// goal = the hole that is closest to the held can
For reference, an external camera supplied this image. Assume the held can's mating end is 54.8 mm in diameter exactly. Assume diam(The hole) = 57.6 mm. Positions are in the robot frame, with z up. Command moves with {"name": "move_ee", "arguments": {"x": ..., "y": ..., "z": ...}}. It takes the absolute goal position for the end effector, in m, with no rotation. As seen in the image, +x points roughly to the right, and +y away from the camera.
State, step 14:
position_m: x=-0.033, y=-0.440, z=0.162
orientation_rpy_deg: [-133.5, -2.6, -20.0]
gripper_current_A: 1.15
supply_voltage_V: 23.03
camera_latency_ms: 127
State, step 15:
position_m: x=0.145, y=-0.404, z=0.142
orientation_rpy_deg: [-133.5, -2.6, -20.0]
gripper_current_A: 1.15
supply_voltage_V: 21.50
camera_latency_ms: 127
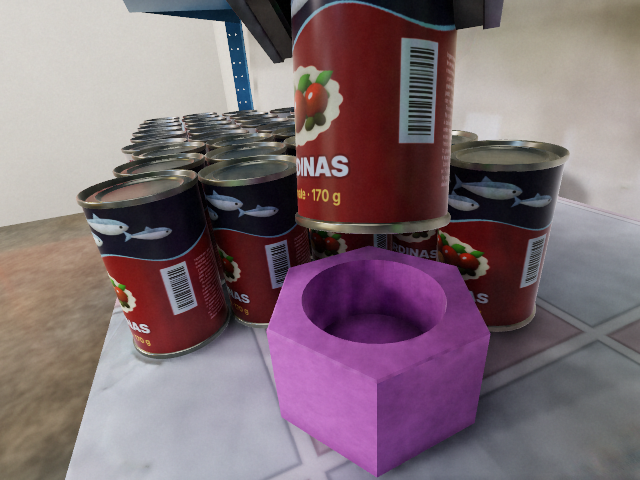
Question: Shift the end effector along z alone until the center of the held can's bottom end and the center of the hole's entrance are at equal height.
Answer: {"name": "move_ee", "arguments": {"x": 0.145, "y": -0.404, "z": 0.109}}

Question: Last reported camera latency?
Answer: 127 ms

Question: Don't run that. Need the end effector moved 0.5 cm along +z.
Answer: {"name": "move_ee", "arguments": {"x": 0.145, "y": -0.404, "z": 0.147}}
